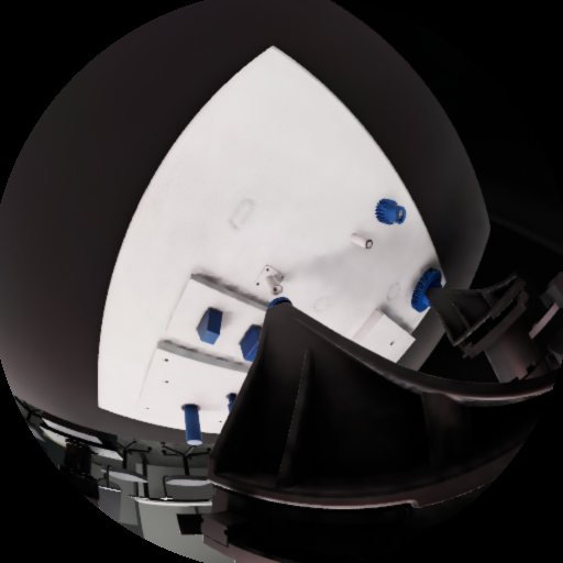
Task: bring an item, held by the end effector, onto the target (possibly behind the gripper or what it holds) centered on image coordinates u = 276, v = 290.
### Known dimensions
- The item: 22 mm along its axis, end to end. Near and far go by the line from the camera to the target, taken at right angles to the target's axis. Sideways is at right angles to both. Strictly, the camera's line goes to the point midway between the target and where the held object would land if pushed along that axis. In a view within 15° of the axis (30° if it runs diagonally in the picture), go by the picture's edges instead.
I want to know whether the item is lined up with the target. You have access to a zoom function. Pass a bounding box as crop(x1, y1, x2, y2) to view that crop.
crop(230, 240, 340, 350)
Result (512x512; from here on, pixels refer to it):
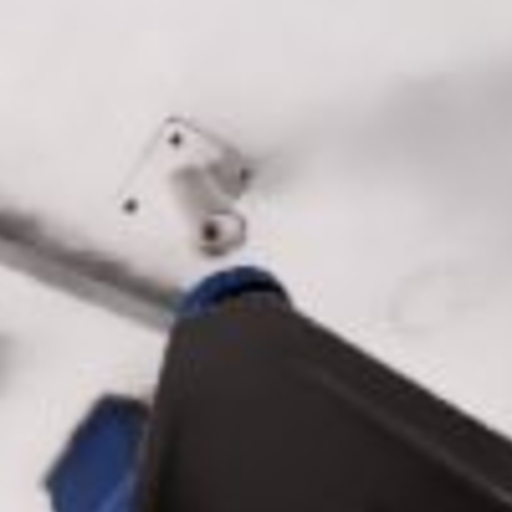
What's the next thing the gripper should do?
Swing the item's tail end 3.9° toward the viewer, pivoting on its leading end. Move the item 4.3 mm to the right and 4.9 mm away from the viewer. Then guide it straight on.
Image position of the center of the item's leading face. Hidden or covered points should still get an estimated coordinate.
(229, 313)
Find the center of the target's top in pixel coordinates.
(219, 237)
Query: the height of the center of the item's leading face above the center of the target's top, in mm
20.9 mm
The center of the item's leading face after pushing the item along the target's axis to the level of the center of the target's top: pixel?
(177, 230)
